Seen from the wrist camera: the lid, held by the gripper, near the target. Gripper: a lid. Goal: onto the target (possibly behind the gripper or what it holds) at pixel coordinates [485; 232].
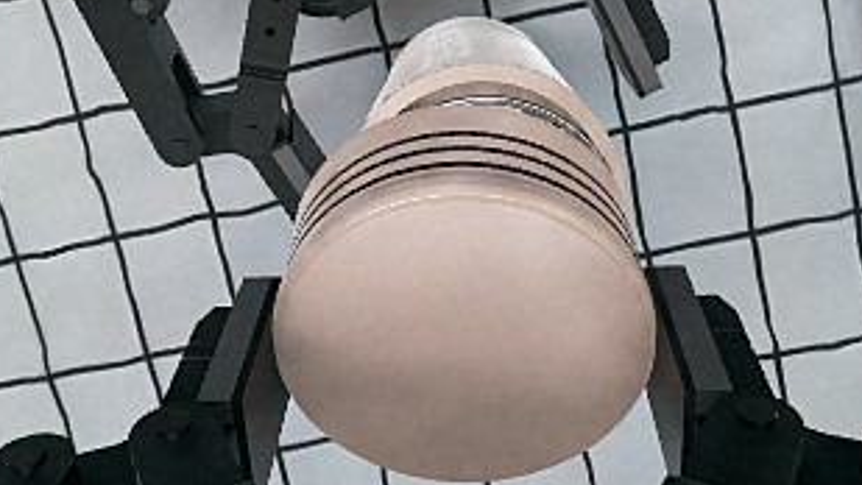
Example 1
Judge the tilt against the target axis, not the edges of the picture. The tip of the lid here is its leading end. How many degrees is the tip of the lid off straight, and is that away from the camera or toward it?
19°, toward the camera
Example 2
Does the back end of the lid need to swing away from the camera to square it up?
No
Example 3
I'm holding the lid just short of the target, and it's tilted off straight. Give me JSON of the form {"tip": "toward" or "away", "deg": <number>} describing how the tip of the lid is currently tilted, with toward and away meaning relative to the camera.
{"tip": "toward", "deg": 19}
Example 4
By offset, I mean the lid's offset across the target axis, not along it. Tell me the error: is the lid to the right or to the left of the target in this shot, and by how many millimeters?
To the left, 4.6 millimeters
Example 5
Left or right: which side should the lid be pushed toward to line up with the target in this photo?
right
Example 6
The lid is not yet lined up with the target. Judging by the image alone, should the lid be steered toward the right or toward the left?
Toward the right
